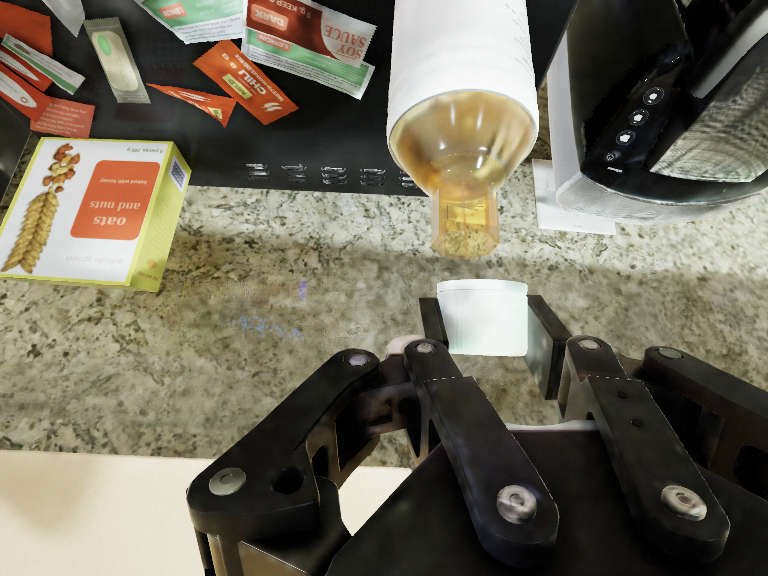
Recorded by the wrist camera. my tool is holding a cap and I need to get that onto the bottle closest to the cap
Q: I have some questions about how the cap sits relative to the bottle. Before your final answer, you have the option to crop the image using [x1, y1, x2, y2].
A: [350, 140, 610, 400]
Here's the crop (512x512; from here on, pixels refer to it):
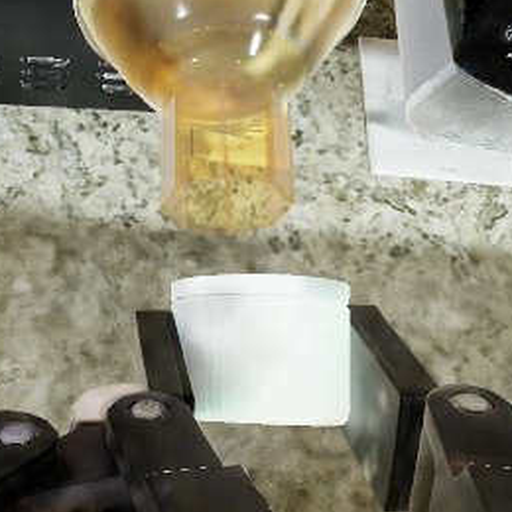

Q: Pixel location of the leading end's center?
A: [258, 285]

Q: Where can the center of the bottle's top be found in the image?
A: [226, 206]

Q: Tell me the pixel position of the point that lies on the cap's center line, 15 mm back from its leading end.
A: [256, 367]

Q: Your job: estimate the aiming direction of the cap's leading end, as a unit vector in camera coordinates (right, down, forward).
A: [0.04, -0.99, 0.12]

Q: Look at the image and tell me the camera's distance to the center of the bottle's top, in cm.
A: 18.0 cm

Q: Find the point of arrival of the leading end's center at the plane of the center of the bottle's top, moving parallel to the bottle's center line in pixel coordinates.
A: [253, 186]

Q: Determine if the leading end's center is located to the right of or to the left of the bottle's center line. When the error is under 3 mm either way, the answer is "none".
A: Right

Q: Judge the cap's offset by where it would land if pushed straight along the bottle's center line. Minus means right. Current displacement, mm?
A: -5.3 mm

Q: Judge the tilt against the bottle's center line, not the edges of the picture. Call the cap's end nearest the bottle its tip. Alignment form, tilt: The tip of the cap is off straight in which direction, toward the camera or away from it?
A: The tip is off straight by 16° toward the camera.

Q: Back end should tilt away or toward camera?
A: toward

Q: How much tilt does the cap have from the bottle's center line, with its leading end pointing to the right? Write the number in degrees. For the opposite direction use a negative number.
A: +3

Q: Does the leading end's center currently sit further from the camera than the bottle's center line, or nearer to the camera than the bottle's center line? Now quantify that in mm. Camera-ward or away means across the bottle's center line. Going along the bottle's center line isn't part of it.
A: 7.7 mm nearer

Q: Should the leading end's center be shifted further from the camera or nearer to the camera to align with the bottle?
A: Further

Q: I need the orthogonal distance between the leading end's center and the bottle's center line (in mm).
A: 9.4

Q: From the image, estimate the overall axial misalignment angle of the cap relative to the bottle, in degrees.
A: 16
